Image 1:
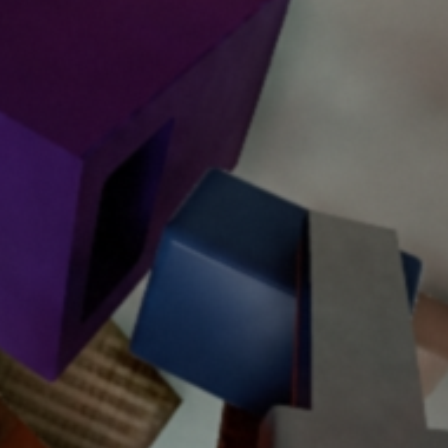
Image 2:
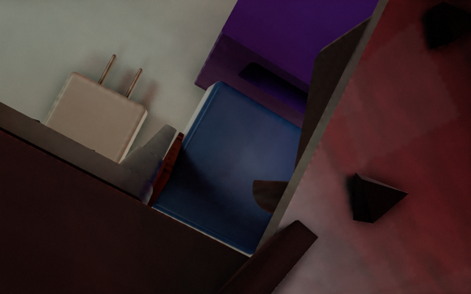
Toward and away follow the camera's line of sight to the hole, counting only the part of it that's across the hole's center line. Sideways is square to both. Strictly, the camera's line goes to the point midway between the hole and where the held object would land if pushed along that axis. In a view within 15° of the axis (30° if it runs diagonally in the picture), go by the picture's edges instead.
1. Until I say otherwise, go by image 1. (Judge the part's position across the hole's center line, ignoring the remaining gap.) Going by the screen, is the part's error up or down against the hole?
The error is down on the screen.
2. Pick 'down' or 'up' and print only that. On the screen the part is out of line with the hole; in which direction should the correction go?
up
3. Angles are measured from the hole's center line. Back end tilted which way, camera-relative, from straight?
Away from the camera.
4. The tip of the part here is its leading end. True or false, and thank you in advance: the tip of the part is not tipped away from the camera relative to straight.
True
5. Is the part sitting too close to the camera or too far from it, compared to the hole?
Too far
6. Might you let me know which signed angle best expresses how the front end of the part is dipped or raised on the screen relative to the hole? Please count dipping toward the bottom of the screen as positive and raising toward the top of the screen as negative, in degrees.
+2°
